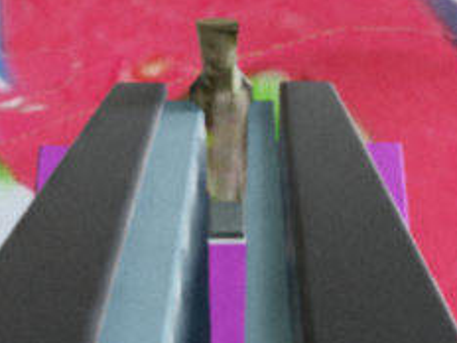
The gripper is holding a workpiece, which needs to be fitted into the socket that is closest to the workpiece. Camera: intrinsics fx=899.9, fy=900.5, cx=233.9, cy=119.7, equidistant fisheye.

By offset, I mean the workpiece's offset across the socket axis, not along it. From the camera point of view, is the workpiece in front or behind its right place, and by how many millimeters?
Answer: In front, 4 mm

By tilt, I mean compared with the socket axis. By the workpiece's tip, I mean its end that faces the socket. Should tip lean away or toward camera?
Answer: away

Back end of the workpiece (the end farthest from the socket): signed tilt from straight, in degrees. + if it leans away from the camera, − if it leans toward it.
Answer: 2°

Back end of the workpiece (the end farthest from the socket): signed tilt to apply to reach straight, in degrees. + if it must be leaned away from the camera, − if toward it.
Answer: -2°
